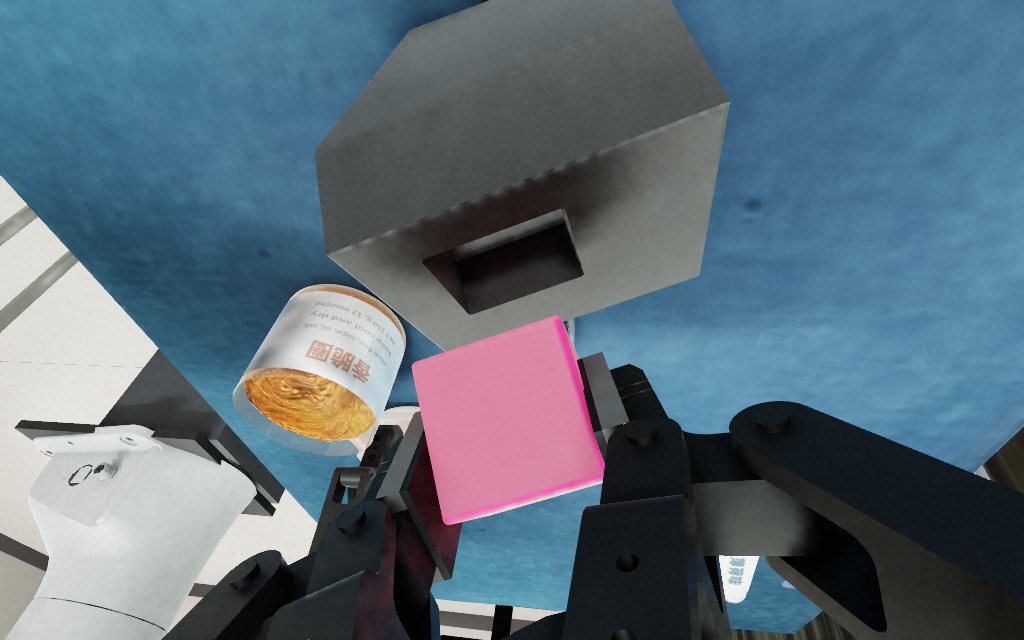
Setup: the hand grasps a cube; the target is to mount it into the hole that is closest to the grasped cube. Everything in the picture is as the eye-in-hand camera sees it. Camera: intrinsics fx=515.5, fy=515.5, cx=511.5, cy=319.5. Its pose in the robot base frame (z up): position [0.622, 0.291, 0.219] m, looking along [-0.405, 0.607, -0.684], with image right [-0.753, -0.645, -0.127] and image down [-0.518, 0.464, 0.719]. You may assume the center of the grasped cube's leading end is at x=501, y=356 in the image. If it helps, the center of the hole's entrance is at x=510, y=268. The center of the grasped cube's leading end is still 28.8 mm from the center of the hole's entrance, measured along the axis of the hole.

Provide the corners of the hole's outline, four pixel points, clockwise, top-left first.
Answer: x=420, y=260, x=564, y=207, x=584, y=275, x=469, y=315

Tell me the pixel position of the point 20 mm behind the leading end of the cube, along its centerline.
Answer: x=522, y=432

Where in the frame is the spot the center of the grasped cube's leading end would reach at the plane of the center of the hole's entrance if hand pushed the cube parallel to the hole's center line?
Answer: x=477, y=262

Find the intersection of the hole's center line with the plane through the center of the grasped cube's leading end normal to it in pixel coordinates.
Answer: x=536, y=358

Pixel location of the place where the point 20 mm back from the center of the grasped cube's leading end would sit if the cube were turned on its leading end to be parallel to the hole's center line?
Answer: x=521, y=431

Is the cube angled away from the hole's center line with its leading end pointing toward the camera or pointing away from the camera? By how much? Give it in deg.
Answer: Toward, 4°

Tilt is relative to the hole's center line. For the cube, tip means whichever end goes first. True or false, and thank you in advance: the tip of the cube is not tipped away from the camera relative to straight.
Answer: True

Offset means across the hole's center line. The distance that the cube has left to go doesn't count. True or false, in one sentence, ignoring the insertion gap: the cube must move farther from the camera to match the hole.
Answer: True, it must move farther from the camera.

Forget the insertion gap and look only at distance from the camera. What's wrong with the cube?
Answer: Too close to the camera.

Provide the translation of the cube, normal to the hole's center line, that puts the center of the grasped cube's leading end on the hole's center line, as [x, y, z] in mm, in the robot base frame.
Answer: [-10.6, -0.9, -5.6]

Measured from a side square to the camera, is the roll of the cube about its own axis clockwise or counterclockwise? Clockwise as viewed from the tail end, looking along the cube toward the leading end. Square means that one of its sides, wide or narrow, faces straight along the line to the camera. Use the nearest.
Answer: Counterclockwise

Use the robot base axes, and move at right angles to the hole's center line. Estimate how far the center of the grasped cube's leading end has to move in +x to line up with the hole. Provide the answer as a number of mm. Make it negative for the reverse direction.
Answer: -11

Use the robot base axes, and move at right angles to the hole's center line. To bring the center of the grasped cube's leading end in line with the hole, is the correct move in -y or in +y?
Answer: -y

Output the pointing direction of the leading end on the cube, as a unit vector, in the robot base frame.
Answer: [0.52, -0.04, -0.85]

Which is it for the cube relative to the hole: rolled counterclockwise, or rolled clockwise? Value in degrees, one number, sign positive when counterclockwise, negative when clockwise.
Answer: -1

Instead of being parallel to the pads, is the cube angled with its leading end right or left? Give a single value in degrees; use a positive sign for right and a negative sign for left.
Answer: 0

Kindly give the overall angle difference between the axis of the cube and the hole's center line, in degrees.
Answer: 4°
